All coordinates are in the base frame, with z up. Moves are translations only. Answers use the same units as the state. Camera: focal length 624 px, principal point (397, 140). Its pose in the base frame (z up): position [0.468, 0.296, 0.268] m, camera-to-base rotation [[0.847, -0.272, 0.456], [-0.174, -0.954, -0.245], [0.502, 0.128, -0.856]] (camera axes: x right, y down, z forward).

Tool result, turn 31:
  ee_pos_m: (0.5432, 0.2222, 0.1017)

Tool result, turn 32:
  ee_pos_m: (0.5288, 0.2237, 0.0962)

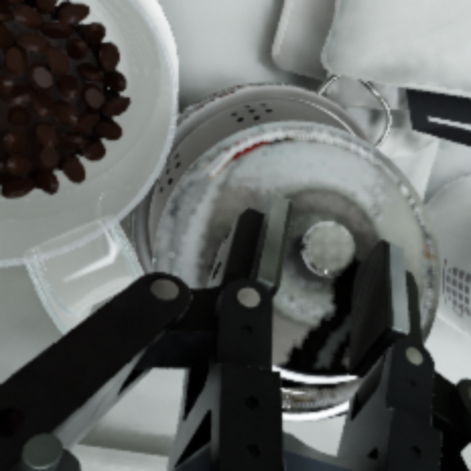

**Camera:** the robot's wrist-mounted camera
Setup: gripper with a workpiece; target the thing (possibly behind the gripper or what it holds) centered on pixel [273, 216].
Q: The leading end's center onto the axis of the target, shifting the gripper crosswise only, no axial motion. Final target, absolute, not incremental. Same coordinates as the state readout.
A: (0.5311, 0.2279, 0.0962)

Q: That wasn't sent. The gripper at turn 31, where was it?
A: (0.5432, 0.2222, 0.1017)

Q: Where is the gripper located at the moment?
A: (0.5288, 0.2237, 0.0962)

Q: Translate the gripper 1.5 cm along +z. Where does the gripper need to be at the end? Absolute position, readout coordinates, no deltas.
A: (0.5288, 0.2237, 0.1112)
